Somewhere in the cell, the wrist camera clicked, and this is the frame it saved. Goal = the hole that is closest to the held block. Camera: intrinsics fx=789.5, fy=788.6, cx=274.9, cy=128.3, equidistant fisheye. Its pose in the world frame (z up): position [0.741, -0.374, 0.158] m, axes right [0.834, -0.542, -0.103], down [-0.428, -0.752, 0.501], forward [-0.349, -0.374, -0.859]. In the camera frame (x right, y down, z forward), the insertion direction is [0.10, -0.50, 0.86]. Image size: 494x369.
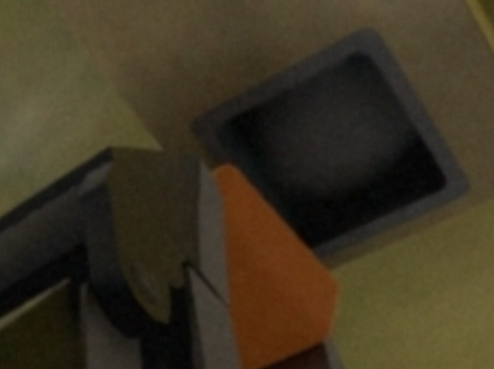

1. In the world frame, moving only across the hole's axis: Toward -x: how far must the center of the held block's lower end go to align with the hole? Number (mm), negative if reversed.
-20.3

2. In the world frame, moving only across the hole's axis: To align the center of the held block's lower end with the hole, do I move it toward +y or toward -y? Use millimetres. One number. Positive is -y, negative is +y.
+1.5

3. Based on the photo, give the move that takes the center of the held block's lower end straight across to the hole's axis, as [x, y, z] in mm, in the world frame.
[20.3, -1.5, 0.0]

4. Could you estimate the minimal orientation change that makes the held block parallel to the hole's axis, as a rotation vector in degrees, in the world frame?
[4, 4, 0]

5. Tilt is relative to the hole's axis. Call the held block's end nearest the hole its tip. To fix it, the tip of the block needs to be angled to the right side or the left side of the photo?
It needs to be angled to the left side.

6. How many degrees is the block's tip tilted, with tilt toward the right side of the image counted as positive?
5.6°

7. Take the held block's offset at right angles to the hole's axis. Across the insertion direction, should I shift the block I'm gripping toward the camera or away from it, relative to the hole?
I should shift it toward the camera.

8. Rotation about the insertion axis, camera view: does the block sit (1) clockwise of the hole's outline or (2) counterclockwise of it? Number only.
2

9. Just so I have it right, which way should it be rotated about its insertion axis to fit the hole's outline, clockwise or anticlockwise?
Clockwise

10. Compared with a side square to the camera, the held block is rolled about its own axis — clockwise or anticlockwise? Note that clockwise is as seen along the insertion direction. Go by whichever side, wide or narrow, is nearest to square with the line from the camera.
Clockwise

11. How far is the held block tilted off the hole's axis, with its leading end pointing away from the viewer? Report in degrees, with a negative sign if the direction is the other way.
+0.7
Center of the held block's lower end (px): (223, 260)
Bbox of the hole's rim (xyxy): [209, 46, 451, 252]
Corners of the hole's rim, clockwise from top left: (209, 129), (365, 46), (451, 185), (303, 252)
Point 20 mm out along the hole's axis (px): (327, 221)
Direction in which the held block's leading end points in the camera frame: [0.20, -0.47, 0.86]

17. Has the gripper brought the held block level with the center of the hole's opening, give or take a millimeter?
No
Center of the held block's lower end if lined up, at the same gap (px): (327, 222)
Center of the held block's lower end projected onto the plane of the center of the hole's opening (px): (239, 195)
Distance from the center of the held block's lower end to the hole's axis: 20.4 mm
